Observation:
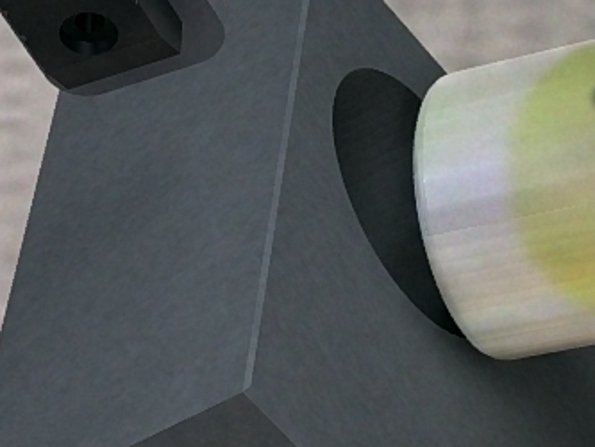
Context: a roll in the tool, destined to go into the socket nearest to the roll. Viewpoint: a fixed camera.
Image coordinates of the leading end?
[468, 219]
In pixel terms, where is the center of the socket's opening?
[421, 202]
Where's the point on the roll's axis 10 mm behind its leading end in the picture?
[540, 203]
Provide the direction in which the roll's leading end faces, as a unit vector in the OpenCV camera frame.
[-0.85, 0.17, 0.49]
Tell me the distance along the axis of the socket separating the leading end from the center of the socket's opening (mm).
4.3 mm
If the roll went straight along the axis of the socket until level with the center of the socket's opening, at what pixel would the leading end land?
[441, 232]
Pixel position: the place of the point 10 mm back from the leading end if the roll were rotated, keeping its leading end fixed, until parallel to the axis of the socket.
[533, 187]
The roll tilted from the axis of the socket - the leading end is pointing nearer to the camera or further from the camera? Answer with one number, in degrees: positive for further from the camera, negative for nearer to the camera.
-2
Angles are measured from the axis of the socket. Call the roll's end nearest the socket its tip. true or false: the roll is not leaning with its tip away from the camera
true
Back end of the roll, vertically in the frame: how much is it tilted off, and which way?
14°, down
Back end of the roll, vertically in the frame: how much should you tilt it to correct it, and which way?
14°, up
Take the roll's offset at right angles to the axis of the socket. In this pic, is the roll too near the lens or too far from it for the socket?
Too far
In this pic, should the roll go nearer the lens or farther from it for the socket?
Nearer
